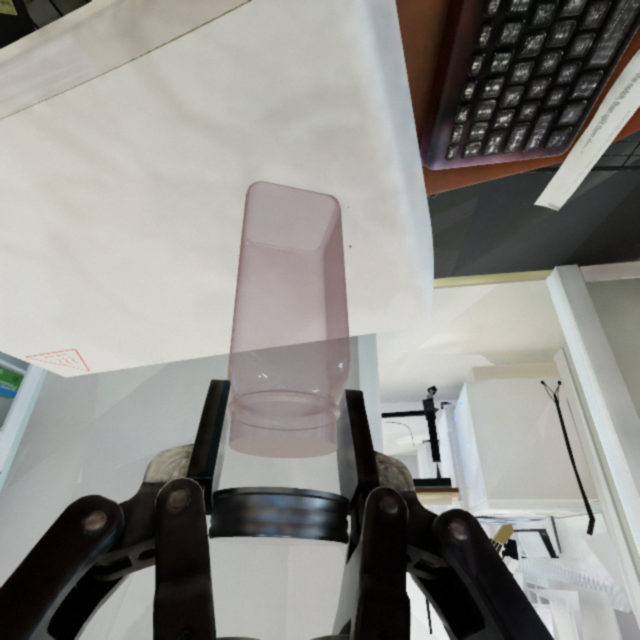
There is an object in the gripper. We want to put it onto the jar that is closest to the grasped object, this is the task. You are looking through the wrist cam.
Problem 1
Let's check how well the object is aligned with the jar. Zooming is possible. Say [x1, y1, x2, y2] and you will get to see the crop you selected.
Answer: [180, 420, 370, 610]
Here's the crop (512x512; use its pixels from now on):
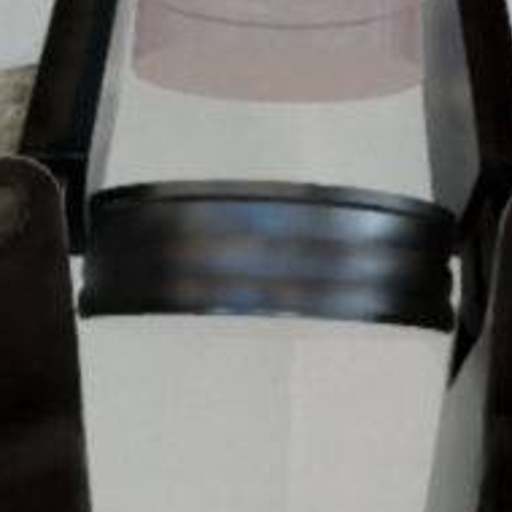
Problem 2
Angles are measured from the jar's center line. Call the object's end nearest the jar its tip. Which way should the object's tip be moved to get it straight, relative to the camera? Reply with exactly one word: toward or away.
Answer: toward
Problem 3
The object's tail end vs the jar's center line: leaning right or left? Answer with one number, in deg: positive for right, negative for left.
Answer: -1
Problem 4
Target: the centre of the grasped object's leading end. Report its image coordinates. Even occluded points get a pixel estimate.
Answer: (271, 213)
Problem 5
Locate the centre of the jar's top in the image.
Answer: (279, 76)
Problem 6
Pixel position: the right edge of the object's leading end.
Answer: (456, 222)
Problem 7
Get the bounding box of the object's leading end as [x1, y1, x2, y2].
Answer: [83, 179, 456, 239]
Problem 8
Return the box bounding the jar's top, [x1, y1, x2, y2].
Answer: [132, 41, 424, 103]
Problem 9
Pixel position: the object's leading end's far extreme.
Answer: (270, 238)
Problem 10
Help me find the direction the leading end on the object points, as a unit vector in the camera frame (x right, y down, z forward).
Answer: [0.03, -0.84, 0.55]
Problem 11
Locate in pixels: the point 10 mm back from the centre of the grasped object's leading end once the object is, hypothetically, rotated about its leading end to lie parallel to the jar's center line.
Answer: (265, 310)
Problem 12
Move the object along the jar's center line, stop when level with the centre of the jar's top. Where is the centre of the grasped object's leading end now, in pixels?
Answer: (280, 75)
